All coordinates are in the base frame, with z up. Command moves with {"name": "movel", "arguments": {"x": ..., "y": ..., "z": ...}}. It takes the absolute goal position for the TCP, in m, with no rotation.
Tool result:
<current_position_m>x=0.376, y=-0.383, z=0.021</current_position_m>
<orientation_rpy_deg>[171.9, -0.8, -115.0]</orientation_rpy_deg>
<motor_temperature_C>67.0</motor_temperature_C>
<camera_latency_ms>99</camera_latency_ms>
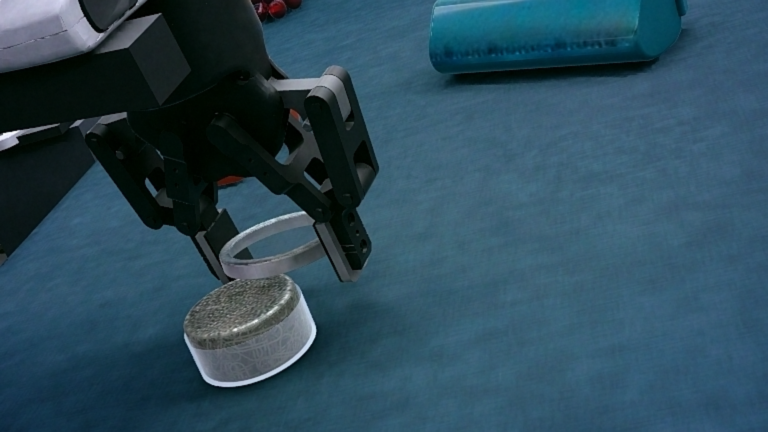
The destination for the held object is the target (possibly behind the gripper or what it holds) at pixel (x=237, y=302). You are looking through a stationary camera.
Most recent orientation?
[171.9, -0.8, -115.0]
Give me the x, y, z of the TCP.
x=0.376, y=-0.383, z=0.021
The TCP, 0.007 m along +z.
{"name": "movel", "arguments": {"x": 0.376, "y": -0.383, "z": 0.028}}
